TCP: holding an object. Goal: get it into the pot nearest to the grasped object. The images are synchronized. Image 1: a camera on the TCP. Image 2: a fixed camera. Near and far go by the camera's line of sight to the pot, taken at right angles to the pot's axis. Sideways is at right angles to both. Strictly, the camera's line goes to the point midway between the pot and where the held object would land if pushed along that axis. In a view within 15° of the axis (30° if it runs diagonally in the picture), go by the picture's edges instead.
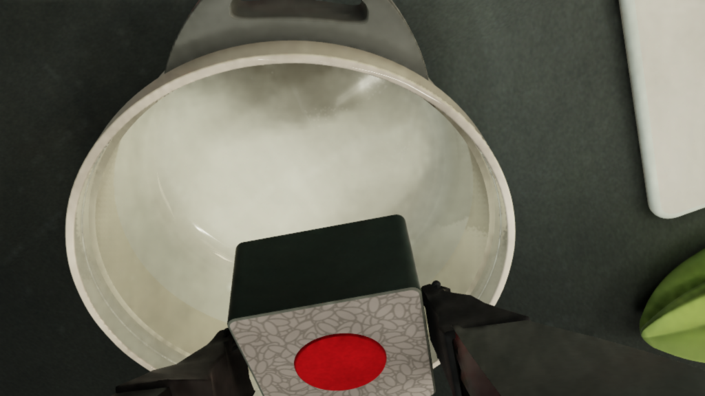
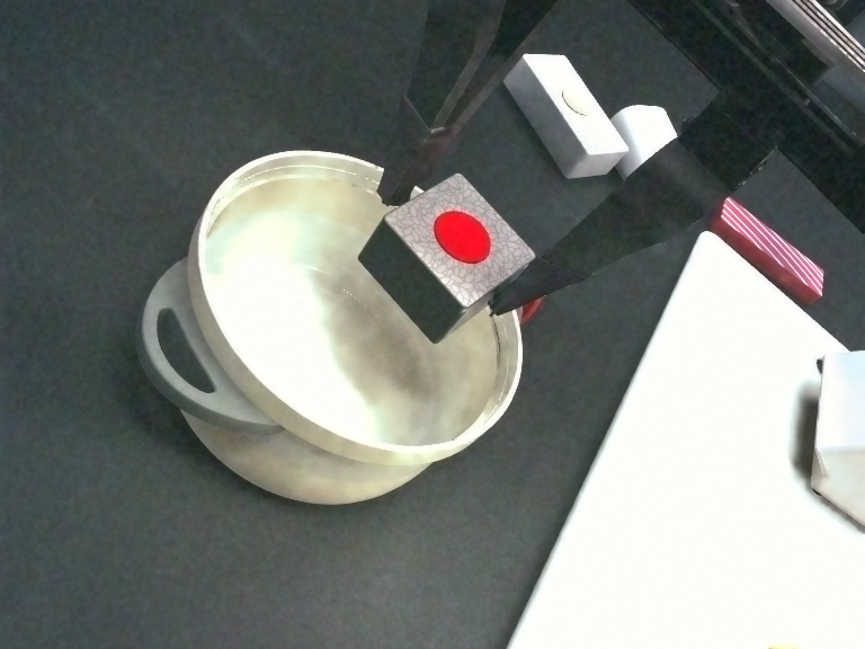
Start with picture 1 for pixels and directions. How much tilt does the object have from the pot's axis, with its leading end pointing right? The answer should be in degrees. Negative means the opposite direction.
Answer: 0

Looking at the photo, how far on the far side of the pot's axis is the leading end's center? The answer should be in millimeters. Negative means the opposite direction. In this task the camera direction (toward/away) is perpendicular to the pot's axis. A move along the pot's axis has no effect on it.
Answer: -9

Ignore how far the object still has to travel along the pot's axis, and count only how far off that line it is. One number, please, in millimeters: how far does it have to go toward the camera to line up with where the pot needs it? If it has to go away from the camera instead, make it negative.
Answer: -9 mm

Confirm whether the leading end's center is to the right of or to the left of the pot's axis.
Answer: Right

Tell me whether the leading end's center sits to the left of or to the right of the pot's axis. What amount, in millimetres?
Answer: 9 mm right

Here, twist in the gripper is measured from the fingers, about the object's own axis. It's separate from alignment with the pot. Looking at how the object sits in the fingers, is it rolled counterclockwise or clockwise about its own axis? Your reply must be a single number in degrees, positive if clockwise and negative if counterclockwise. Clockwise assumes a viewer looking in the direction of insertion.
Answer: 1

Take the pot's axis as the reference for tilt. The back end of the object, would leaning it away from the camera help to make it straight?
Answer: No

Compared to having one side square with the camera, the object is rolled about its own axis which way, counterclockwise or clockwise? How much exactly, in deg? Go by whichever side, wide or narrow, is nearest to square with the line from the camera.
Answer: 8° counterclockwise
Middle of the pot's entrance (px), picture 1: (298, 268)
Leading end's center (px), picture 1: (334, 281)
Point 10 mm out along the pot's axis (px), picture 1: (298, 294)
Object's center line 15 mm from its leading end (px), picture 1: (338, 334)
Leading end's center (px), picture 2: (431, 276)
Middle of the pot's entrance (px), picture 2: (372, 289)
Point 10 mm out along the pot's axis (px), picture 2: (387, 271)
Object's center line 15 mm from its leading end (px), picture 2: (452, 250)
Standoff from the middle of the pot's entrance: 16 mm
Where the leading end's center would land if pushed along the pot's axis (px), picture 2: (406, 305)
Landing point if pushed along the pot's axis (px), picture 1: (331, 240)

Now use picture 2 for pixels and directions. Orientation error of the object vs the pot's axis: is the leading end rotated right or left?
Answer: Right

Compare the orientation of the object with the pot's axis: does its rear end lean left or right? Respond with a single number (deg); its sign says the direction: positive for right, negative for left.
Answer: -2
